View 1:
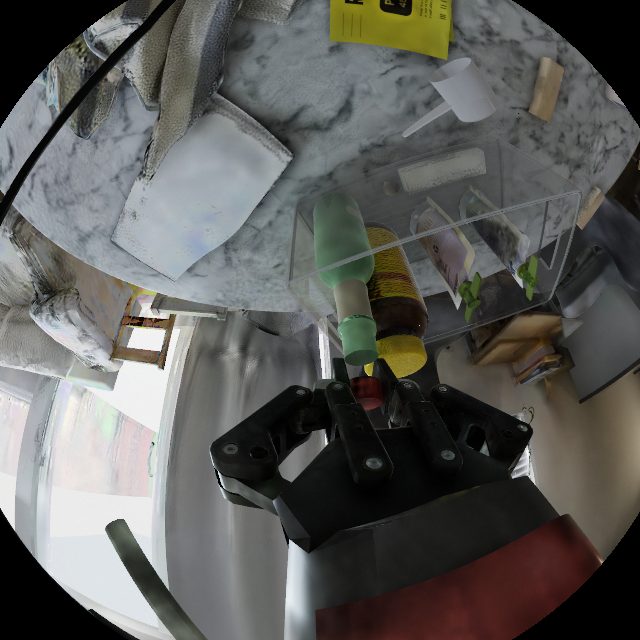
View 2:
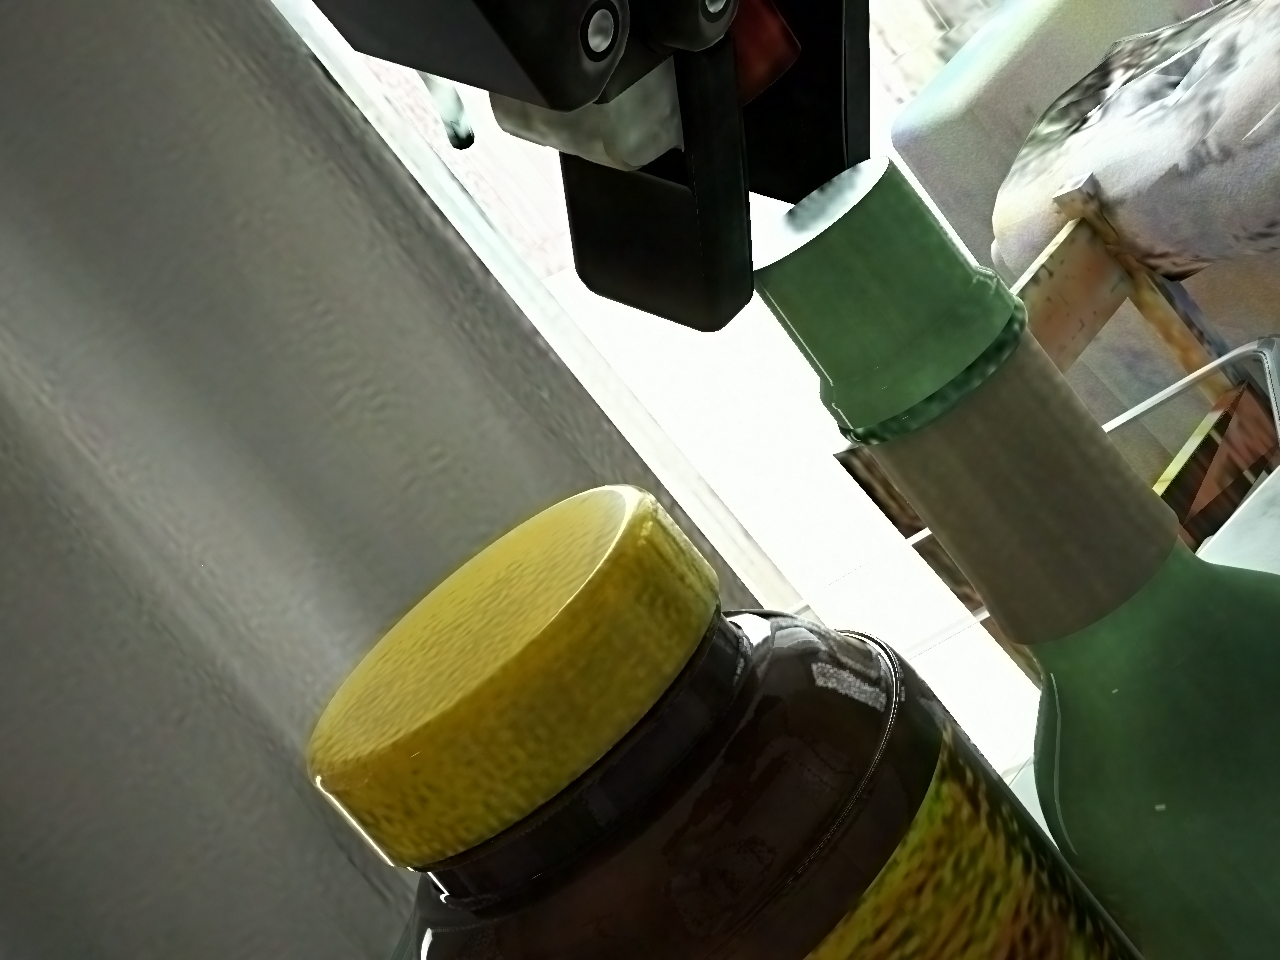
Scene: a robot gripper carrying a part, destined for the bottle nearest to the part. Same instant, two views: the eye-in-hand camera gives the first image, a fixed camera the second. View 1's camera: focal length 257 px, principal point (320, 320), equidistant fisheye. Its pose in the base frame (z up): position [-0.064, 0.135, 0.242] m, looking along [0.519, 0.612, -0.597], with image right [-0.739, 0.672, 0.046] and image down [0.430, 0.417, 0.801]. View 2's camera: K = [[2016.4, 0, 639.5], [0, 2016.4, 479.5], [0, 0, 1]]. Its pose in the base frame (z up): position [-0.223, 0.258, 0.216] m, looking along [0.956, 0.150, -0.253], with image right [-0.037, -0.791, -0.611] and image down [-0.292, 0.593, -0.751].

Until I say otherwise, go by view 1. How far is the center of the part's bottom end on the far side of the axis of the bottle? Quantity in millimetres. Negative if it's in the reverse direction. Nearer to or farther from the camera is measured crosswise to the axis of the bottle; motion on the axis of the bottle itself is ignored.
3.0

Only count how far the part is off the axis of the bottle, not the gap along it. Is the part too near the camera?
No

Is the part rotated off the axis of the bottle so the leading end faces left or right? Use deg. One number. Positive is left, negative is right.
-1

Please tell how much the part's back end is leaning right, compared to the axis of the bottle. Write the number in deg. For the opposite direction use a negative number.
-1

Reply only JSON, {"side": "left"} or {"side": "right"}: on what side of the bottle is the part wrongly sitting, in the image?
{"side": "left"}

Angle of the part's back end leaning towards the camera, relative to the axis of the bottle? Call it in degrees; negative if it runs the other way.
4

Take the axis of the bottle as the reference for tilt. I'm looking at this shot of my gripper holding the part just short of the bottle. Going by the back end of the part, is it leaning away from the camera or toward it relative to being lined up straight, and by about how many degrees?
Toward the camera, 4°
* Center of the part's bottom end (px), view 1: (361, 384)
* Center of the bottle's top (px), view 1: (361, 358)
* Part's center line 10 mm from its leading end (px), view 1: (362, 399)
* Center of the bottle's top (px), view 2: (813, 213)
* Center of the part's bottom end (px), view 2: (717, 103)
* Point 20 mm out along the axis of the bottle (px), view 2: (710, 75)
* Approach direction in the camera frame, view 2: [0.61, 0.75, 0.25]
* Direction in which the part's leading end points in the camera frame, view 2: [0.55, 0.78, 0.29]
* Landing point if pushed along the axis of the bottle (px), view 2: (800, 215)
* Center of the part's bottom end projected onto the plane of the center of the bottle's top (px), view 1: (358, 361)

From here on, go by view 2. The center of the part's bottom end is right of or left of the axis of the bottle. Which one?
Left
